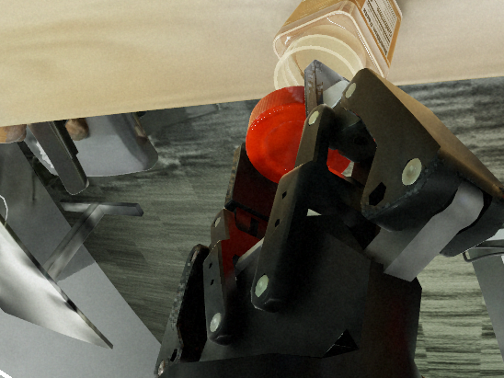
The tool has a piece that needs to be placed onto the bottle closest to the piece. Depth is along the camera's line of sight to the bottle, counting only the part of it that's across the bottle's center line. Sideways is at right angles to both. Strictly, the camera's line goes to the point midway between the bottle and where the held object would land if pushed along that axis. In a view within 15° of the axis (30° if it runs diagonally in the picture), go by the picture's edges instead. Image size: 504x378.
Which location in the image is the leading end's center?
[301, 128]
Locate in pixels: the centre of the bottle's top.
[316, 85]
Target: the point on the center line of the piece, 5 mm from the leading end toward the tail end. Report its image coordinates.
[300, 136]
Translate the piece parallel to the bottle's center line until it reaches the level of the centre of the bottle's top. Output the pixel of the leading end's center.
[305, 119]
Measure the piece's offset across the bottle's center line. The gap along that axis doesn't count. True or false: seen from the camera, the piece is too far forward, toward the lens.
False
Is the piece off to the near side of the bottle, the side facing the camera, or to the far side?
far
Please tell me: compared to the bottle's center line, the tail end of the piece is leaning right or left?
Right
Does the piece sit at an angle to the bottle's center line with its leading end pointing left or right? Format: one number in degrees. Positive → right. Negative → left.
-13
